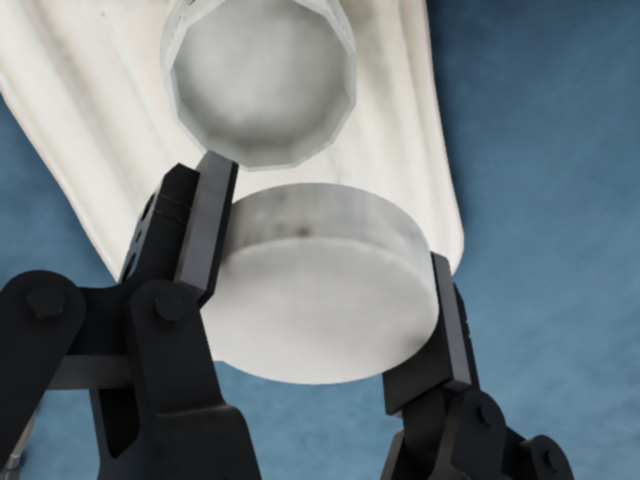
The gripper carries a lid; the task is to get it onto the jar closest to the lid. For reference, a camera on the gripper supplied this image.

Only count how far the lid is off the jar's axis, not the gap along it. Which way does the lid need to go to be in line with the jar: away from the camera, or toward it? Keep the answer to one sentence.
It needs to go toward the camera.

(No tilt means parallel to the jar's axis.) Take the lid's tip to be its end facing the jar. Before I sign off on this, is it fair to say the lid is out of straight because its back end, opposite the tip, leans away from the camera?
Yes

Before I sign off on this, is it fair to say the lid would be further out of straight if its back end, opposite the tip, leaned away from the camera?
Yes

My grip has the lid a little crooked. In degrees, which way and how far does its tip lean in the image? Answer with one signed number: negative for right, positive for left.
-9°

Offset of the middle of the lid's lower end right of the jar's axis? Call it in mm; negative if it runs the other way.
3.7

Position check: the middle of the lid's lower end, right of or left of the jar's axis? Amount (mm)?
right, 3.7 mm
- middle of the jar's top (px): [263, 88]
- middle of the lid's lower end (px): [313, 266]
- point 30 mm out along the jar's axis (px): [273, 144]
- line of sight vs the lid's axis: 50°
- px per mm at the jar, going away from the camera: 3.9
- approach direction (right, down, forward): [-0.14, -0.58, 0.80]
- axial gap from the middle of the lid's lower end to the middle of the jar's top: 33.0 mm
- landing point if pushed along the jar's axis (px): [298, 192]
